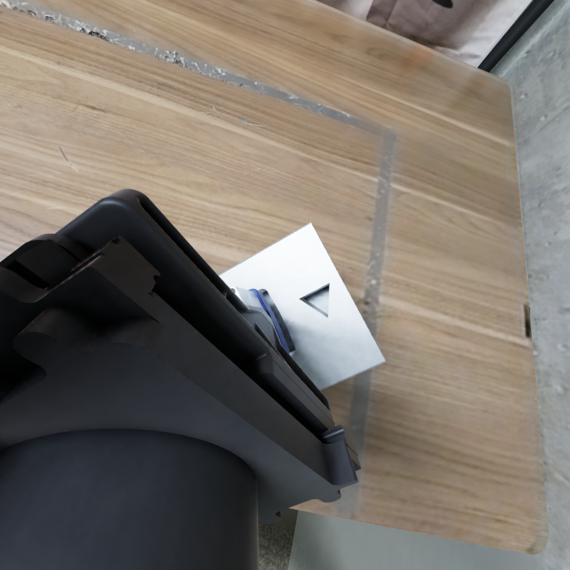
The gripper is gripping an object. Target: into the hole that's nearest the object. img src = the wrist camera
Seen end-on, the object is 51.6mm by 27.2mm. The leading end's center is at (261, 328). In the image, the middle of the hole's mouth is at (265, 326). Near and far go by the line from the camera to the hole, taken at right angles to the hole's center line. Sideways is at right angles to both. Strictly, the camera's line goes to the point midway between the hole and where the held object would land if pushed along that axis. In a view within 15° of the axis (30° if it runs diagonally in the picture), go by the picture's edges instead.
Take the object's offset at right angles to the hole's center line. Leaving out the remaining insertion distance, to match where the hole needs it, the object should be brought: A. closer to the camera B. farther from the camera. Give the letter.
A
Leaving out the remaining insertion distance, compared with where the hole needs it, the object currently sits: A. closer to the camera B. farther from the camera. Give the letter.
B
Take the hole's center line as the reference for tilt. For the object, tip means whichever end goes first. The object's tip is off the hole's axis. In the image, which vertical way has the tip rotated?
Down
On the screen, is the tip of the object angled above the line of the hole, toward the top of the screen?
No
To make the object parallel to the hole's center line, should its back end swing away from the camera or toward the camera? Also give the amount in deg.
1.0 degrees toward
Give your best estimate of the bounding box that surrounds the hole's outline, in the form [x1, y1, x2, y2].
[234, 285, 299, 368]
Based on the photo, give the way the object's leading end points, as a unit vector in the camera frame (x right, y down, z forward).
[0.28, 0.14, 0.95]
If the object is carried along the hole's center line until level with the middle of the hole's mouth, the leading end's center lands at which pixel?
(263, 327)
